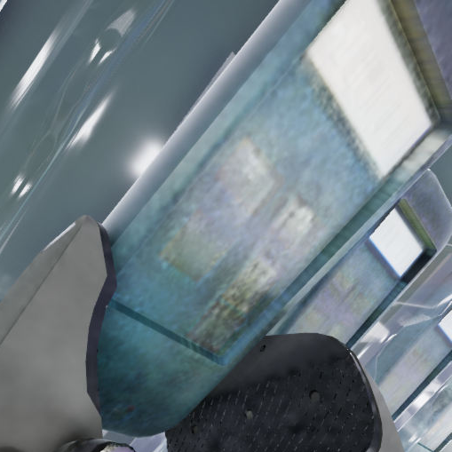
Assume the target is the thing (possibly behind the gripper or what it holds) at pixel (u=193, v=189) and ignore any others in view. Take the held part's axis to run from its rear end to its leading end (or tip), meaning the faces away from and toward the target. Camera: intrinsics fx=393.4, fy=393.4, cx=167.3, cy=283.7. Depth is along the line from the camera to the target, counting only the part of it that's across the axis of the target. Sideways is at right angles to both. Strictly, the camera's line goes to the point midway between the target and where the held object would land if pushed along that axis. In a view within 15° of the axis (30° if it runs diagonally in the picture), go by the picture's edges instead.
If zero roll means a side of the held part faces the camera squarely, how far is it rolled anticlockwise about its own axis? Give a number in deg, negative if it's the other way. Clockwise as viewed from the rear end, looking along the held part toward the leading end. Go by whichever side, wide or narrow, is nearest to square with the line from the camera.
-3
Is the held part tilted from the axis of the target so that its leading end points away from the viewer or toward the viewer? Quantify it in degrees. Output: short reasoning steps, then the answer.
If it were straight, the held part would be seen about 38° from end-on
It's seen about 37° from end-on
Its rear end leans 38 - 37 = 1° toward the viewer, so its leading end points away from the viewer
Answer: Away, 1°
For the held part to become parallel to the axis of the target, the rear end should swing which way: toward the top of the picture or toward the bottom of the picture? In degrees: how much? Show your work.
Leading end at [233, 215]
10 mm back along its center line: [254, 232]
If it were straight, that would be at [257, 230]
The difference has a component of 3.5 px toward the bottom of the picture
At about 4.58 px/mm, that's 3.5 / 4.58 = 0.8 mm
Its rear end leans asin(0.8 / 10) = 5° that way, so its leading end points toward the top of the picture
Answer: Up, 5°
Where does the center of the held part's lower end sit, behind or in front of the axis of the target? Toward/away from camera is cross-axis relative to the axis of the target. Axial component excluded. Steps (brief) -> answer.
Leading end at [233, 215], target at [193, 189]
Gap along the axis ≈ 31.9 mm
Pushed straight on, it lands at [179, 183]
Its miss has a component of 15.1 px toward the viewer
Scale that way ≈ 2.78 px/mm
Offset = 15.1 / 2.78 = 5.4 mm
Answer: In front
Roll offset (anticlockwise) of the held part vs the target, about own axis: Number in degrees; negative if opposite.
-1
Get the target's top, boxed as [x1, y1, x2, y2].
[84, 49, 295, 299]
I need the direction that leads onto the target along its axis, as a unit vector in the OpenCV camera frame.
[-0.39, -0.45, 0.80]
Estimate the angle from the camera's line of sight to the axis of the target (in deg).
31°
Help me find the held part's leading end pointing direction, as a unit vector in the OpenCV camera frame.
[-0.33, -0.51, 0.79]
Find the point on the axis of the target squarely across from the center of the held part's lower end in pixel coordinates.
[249, 223]
